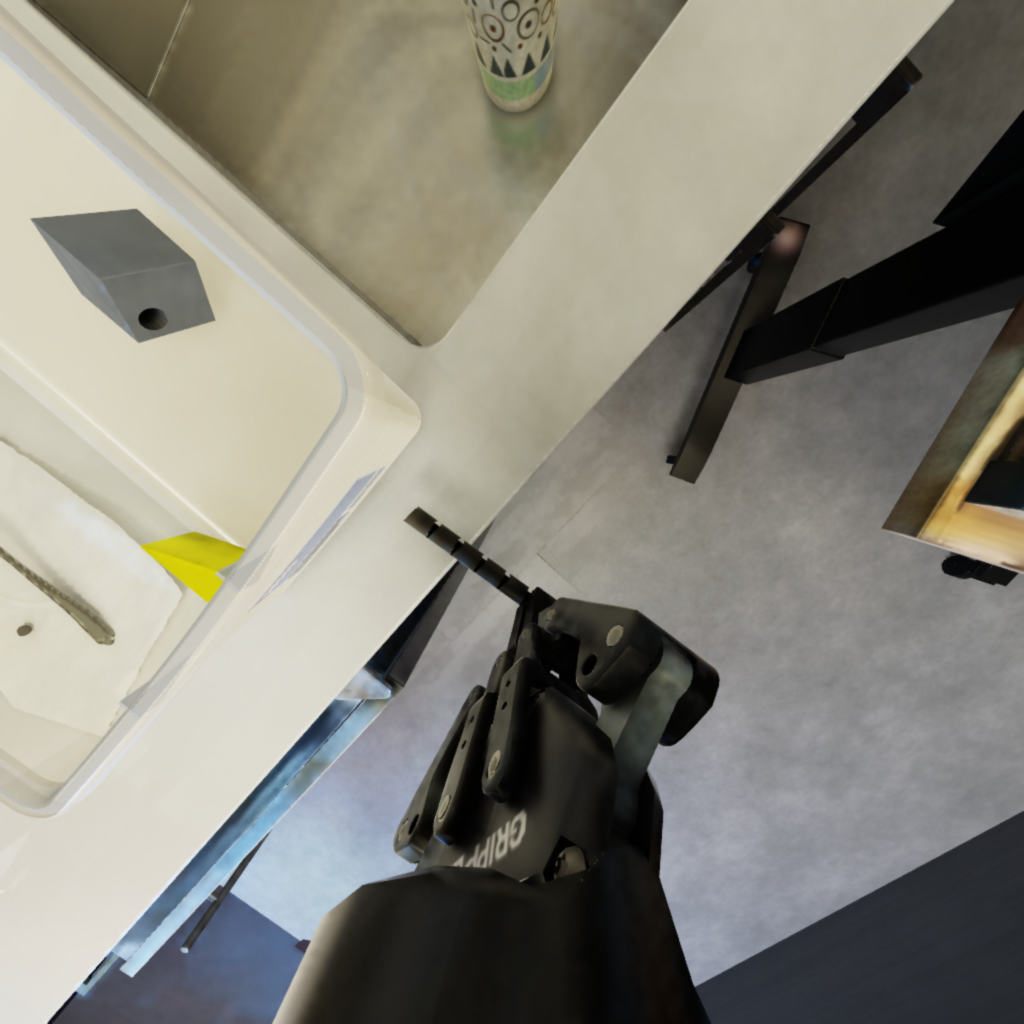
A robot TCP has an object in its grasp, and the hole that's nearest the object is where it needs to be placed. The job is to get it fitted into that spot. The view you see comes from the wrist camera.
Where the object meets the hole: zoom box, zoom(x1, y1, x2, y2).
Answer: zoom(120, 190, 560, 630)
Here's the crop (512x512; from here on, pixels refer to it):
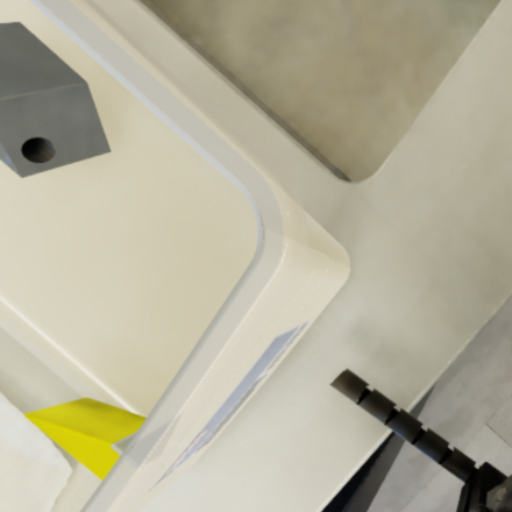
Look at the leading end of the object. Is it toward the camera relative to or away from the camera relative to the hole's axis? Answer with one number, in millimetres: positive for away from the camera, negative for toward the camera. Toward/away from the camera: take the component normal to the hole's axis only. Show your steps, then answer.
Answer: Leading end at (337, 375), hole at (39, 150)
Gap along the axis ≈ 148.0 mm
Pushed straight in, it lands at (70, 142)
Its miss has a component of 11.3 px away from the camera
Scale that way ≈ 2.55 px/mm
Offset = 11.3 / 2.55 = 4.4 mm
Answer: +4.4
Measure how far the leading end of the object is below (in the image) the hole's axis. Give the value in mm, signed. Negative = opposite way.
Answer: -10.9
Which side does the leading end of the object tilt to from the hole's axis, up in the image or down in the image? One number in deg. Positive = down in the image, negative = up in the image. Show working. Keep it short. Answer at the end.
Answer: Leading end at (337, 375)
50 mm back along its center line: (425, 439)
If it were straight, that would be at (419, 447)
The difference has a component of 9.8 px up in the image
At about 2.19 px/mm, that's 9.8 / 2.19 = 4.5 mm
Its rear end leans asin(4.5 / 50) = 5° that way, so its leading end points down in the image
Answer: +5
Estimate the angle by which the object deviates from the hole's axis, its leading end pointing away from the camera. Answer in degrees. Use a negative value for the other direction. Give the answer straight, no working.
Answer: +1
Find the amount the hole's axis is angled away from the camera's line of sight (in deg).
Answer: 45 degrees
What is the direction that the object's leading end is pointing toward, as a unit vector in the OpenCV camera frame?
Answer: [-0.80, -0.60, -0.07]
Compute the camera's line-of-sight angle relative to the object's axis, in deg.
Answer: 81 degrees
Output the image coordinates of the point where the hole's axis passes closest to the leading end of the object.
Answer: (318, 392)
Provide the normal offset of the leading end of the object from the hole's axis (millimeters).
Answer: 11.8 mm
